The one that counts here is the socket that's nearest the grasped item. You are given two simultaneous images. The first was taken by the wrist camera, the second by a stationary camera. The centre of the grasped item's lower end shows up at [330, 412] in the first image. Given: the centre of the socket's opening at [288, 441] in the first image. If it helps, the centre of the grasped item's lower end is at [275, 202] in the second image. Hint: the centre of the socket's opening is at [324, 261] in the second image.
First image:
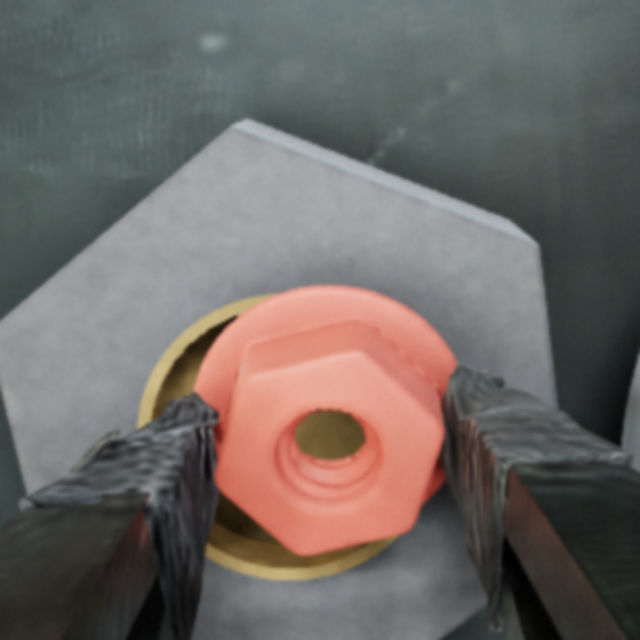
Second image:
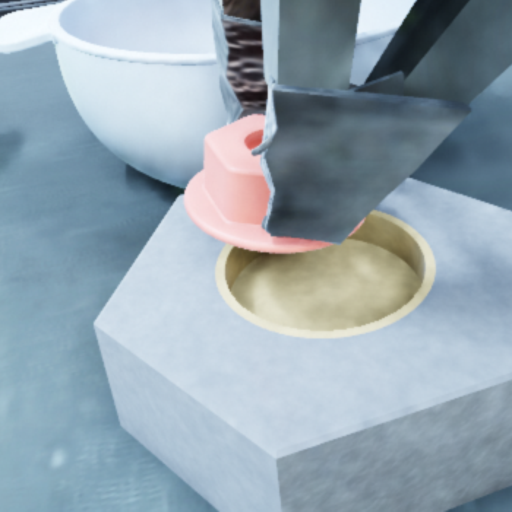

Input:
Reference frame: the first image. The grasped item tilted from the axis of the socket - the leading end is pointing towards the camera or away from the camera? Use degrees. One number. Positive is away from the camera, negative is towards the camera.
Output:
-7
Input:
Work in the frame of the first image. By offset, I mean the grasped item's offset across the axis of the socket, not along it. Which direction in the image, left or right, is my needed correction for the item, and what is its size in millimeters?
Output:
Left, 5 mm
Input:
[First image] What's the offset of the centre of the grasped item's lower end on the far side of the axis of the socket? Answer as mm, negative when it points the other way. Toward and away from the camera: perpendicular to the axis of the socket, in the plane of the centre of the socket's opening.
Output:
-8
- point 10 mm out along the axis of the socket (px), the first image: [284, 467]
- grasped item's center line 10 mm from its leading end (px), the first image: [329, 448]
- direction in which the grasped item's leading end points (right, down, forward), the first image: [-0.01, -0.36, 0.93]
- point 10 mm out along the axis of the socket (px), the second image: [321, 217]
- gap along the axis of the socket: 11 mm
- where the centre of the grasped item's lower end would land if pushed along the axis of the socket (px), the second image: [280, 249]
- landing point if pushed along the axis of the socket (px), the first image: [330, 388]
